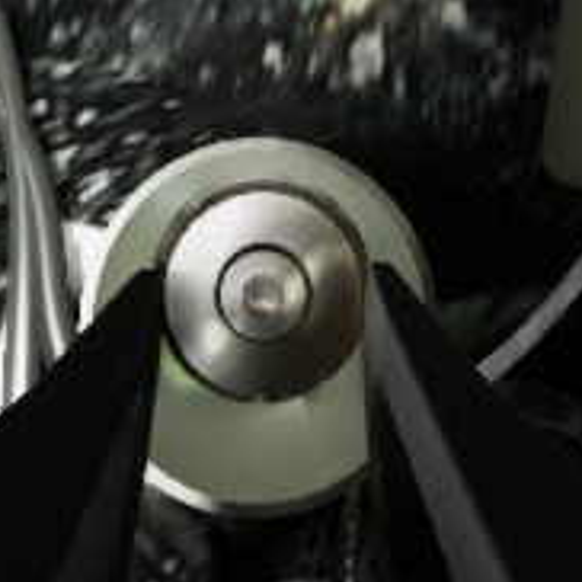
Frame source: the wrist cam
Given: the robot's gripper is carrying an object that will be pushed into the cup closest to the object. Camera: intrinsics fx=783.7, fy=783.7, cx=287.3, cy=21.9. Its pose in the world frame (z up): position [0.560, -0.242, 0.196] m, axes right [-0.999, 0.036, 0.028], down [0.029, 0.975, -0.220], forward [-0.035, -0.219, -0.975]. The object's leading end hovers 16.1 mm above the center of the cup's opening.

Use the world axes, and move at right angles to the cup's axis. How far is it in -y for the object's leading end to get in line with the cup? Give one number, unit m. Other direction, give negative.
-0.0070

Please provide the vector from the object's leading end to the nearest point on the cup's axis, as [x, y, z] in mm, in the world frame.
[0.9, 7.0, 0.0]

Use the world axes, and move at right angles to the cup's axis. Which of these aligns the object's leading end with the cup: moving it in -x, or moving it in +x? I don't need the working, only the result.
+x

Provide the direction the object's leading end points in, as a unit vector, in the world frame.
[-0.01, -0.10, -1.00]

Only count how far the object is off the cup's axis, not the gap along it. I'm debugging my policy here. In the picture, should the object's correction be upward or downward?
Downward

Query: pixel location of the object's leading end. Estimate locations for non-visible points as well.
(263, 284)

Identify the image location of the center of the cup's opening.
(259, 318)

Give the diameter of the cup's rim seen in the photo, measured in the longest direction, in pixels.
355 px

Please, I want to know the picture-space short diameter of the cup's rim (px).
333 px

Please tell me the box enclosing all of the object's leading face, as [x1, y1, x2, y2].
[160, 180, 366, 393]

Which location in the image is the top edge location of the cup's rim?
(260, 149)

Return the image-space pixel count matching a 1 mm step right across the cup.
6.0

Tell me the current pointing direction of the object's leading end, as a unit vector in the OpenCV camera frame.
[-0.02, 0.12, 0.99]

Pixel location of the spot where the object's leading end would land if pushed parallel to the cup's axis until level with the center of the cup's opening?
(264, 274)
